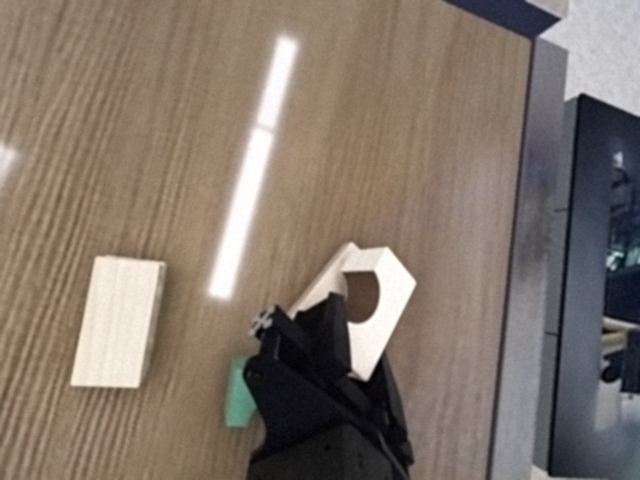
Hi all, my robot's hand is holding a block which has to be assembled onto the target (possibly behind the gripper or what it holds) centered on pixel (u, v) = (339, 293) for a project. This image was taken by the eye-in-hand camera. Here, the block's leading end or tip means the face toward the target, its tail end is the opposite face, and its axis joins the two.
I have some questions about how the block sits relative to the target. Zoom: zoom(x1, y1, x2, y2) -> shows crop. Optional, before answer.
zoom(210, 170, 440, 400)
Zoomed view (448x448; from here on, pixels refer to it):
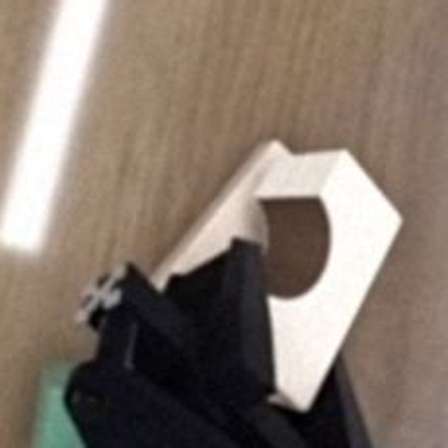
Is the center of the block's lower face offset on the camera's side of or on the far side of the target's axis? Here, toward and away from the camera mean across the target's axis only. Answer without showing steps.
Camera's side
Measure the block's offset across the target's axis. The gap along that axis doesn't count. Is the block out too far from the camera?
No
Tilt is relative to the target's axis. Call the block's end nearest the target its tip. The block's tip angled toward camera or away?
toward
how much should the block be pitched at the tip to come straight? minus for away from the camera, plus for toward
-18°
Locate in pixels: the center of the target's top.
[251, 240]
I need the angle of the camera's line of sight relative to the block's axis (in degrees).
40
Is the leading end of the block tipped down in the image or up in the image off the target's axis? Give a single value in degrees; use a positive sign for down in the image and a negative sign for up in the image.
6
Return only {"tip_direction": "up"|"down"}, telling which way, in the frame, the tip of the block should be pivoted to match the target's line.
{"tip_direction": "up"}
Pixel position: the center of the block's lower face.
[255, 269]
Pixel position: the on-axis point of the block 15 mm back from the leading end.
[291, 272]
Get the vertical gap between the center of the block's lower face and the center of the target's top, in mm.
12.9
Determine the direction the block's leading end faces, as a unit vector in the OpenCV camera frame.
[-0.59, 0.09, 0.80]
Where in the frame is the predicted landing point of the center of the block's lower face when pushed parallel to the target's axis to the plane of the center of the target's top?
[240, 264]
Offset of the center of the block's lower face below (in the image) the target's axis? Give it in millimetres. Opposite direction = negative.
7.9
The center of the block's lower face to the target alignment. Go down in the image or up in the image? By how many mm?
7.9 mm up
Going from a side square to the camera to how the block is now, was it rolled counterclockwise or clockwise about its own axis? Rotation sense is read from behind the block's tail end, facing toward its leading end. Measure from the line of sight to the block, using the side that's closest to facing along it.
Clockwise
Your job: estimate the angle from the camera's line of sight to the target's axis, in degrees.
20
